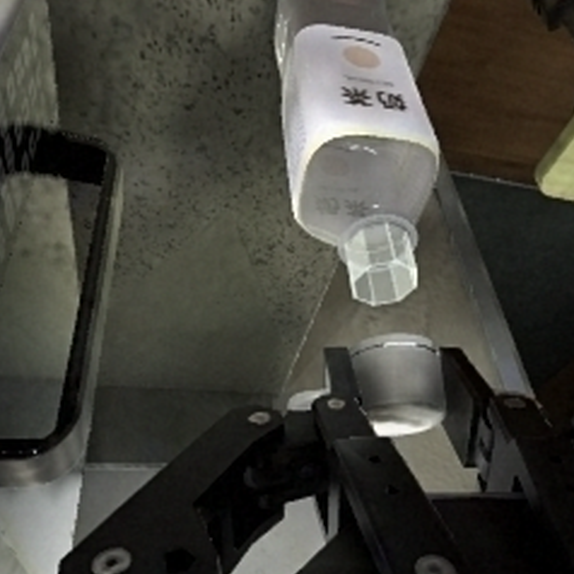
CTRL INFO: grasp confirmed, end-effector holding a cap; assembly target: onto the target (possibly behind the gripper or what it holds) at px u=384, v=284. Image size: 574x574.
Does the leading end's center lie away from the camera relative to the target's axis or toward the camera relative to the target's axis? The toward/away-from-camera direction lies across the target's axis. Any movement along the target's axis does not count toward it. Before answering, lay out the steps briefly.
Leading end at [390, 355], target at [384, 284]
Gap along the axis ≈ 36.4 mm
Pushed straight on, it lands at [373, 270]
Its miss has a component of 15.9 px toward the camera
Scale that way ≈ 1.73 px/mm
Offset = 15.9 / 1.73 = 9.2 mm
=> Toward
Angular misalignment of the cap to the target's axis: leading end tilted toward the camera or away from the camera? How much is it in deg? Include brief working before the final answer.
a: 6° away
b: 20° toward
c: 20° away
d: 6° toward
Leading end at [390, 355]
20 mm back along its center line: [395, 414]
If it were straight, that would be at [402, 410]
The difference has a component of 3.1 px away from the camera
At about 1.4 px/mm, that's 3.1 / 1.4 = 2.2 mm
Its tail end leans asin(2.2 / 20) = 6° that way, so its leading end points toward the camera
=> d
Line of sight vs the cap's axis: 66°
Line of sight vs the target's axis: 51°
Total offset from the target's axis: 9.7 mm
